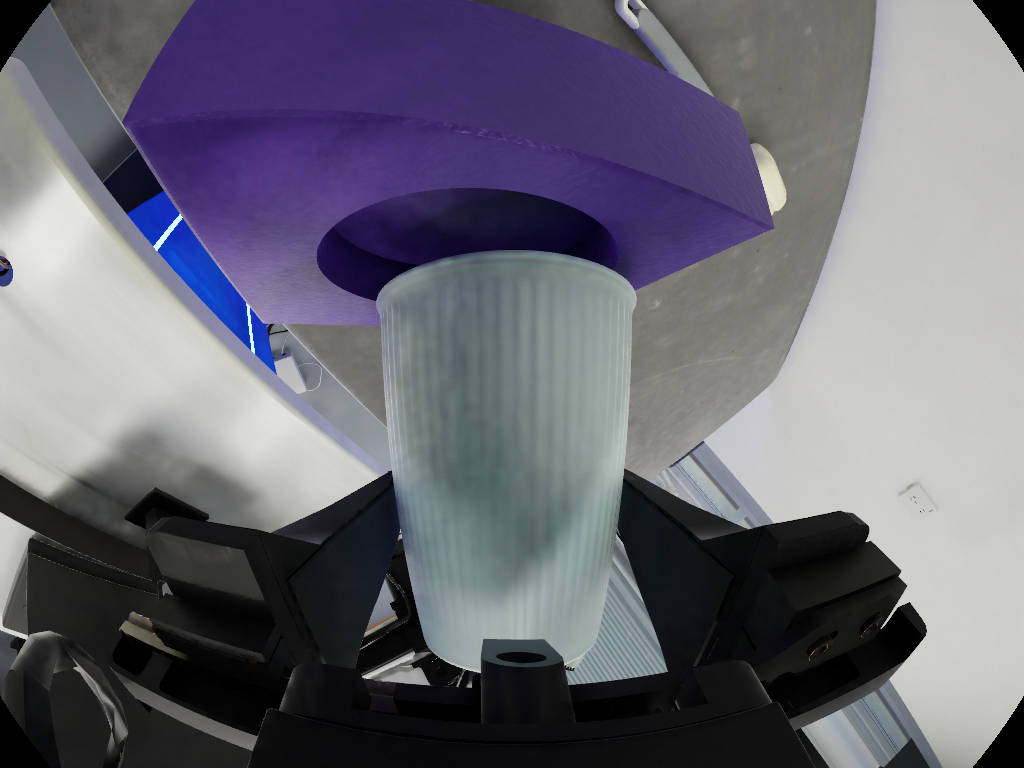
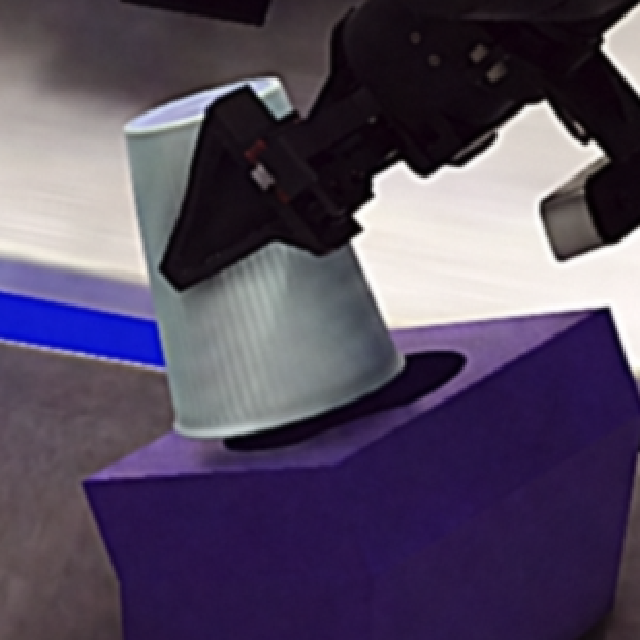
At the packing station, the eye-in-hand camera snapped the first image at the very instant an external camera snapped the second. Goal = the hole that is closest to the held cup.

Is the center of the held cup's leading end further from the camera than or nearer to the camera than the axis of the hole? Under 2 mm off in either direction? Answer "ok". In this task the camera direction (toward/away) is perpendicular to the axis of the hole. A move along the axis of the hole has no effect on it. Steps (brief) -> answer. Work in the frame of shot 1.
Shot 1: leading end at (505, 306), hole at (465, 269)
Shot 2: leading end at (291, 396), hole at (345, 399)
Let g be the gap along the axis, d the offset away from shot 1's camera, and s the offset to the right in shot 1
s ≈ 12.0 mm
In shot 1 it looks 12.1 mm out along the axis: 0.93 g + 0.37 d - 0.02 s = 12.1
In shot 2 it looks -17.1 mm across the axis (right is positive): -0.84 d - 0.54 s = -17.1
Solving: g = 8.2 mm, d = 12.6 mm
Answer: Further
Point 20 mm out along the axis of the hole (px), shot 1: (465, 334)
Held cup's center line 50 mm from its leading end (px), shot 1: (507, 464)
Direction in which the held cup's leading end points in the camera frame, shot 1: [-0.02, -0.99, 0.15]
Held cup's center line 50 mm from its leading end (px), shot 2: (250, 260)
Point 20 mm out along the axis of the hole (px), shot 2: (326, 346)
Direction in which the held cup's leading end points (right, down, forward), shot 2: [0.29, 0.92, 0.27]
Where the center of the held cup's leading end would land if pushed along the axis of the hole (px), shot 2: (299, 418)
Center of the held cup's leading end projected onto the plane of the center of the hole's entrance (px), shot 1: (504, 282)
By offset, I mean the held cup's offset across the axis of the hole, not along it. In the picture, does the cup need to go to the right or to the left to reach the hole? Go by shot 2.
It needs to go to the right.
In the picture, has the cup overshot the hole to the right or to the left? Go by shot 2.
It has overshot to the left.
